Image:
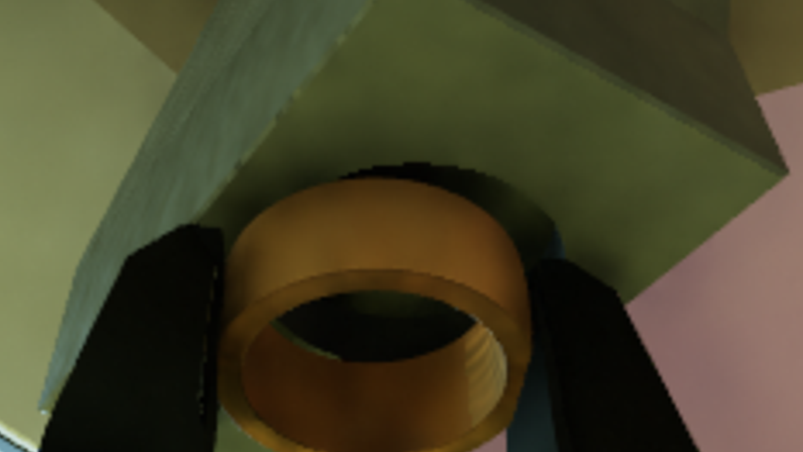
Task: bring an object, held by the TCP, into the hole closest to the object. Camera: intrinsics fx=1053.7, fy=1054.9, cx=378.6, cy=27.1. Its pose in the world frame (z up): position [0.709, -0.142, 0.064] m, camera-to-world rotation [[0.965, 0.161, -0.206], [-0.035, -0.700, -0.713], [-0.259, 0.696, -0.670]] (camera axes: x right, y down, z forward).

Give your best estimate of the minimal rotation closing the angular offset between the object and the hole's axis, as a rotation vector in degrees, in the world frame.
[2, 0, -1]

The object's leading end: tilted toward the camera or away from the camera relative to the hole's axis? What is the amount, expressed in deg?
away, 2°

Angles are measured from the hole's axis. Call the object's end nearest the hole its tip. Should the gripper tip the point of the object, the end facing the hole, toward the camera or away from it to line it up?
Toward the camera

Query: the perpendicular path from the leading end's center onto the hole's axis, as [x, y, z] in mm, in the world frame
[4.9, -0.3, -1.4]

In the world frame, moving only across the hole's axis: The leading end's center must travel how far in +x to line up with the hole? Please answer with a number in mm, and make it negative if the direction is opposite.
+5
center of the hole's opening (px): (411, 274)
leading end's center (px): (373, 285)
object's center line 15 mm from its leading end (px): (374, 381)
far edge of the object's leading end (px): (377, 379)
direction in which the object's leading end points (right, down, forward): [-0.01, -0.58, 0.82]
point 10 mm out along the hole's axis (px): (414, 336)
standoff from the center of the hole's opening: 2 mm
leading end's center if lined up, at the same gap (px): (411, 285)
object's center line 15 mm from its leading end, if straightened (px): (374, 383)
